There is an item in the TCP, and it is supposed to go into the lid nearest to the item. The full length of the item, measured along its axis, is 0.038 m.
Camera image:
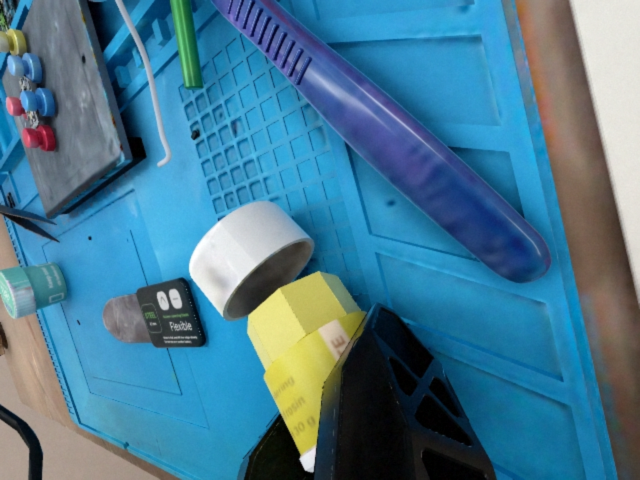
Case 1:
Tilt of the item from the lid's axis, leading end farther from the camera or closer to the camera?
farther
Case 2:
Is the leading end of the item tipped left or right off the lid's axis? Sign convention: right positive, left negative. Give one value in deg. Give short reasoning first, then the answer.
Leading end at (292, 303)
20 mm back along its center line: (328, 365)
If it were straight, that would be at (340, 356)
The difference has a component of 14.0 px left
At about 3.78 px/mm, that's 14.0 / 3.78 = 3.7 mm
Its back end leans asin(3.7 / 20) = 11° that way, so its leading end points right
Answer: 11
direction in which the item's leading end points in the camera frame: [-0.51, -0.74, 0.44]
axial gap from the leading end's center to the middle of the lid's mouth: 9.6 mm
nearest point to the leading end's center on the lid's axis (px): (292, 303)
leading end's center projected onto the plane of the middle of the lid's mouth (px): (271, 280)
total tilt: 13°
